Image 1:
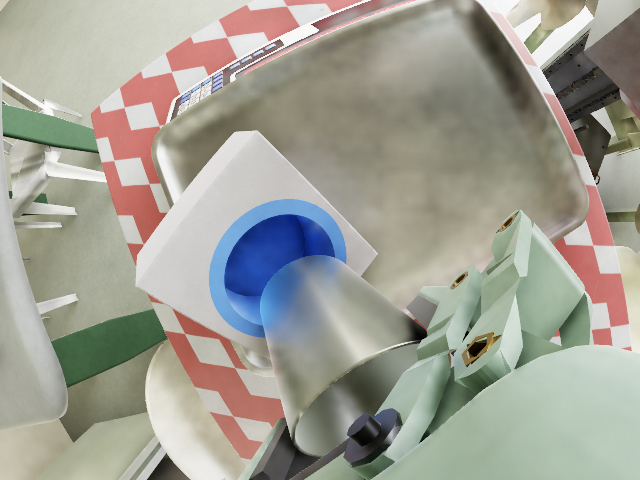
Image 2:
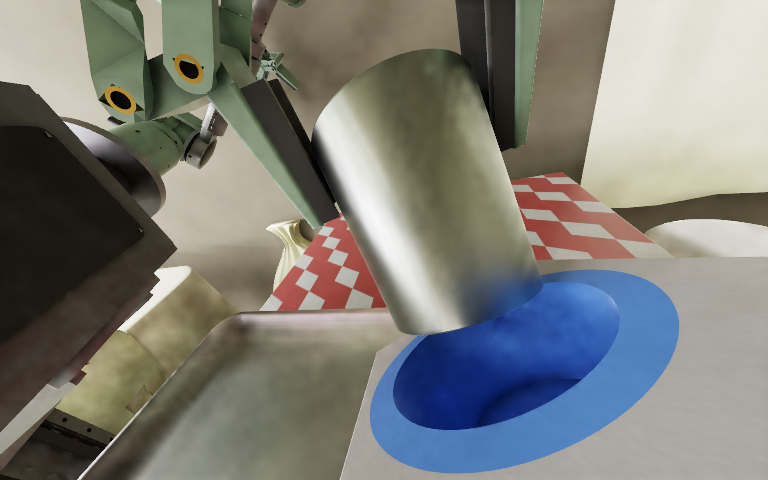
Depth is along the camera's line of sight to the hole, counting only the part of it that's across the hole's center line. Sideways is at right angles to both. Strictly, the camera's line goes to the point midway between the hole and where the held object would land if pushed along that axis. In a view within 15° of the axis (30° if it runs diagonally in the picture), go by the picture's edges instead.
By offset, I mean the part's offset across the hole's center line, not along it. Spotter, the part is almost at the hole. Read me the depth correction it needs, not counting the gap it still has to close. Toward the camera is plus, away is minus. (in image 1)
+19 mm
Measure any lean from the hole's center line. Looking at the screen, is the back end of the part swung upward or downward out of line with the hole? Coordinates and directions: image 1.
downward
